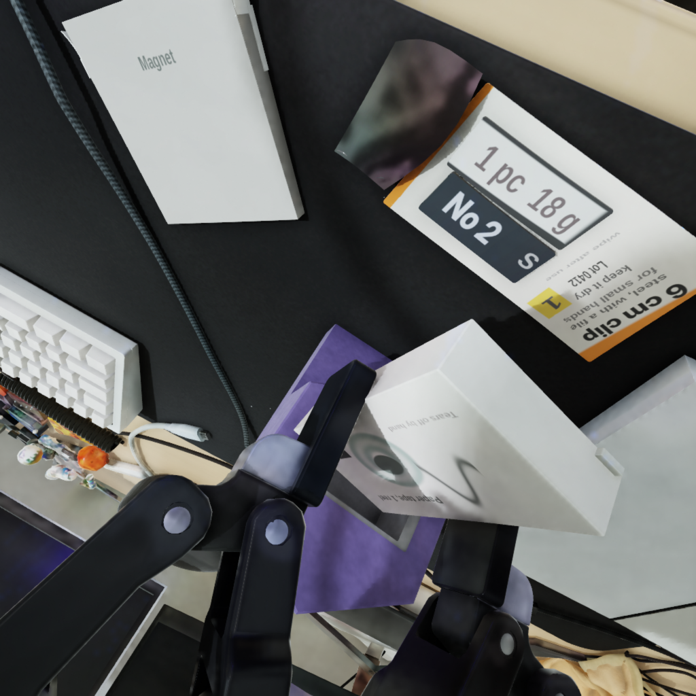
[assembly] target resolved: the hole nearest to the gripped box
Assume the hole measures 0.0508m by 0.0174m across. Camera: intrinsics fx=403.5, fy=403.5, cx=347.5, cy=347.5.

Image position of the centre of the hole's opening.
[360, 488]
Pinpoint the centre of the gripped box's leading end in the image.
[350, 456]
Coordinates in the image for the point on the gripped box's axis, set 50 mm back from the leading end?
[420, 445]
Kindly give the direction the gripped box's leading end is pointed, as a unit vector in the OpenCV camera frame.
[-0.41, 0.30, 0.86]
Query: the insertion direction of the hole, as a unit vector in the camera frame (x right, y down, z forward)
[-0.42, 0.31, 0.85]
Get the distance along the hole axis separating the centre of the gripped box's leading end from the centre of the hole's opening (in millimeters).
8.0 mm
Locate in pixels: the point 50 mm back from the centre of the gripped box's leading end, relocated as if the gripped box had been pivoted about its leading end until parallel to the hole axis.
[422, 443]
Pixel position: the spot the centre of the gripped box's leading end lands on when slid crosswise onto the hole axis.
[369, 488]
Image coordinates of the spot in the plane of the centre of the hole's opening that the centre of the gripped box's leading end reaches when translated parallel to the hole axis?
[341, 457]
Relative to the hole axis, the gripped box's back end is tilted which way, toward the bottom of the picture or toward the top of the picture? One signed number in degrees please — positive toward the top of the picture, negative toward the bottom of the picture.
-0.6
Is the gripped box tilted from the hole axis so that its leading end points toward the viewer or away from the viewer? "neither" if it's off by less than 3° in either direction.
neither
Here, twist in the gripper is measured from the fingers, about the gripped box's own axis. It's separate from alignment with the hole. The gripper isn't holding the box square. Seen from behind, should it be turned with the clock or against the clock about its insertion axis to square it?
It should be turned against the clock.
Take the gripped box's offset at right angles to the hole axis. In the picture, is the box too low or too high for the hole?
It's too high in the picture.
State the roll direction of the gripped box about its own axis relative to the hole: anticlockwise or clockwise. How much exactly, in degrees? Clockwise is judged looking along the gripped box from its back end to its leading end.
Clockwise, 6.3°
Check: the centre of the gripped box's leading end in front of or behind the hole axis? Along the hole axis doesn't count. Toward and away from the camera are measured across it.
In front
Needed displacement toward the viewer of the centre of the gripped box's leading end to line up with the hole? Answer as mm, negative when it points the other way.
-7.5
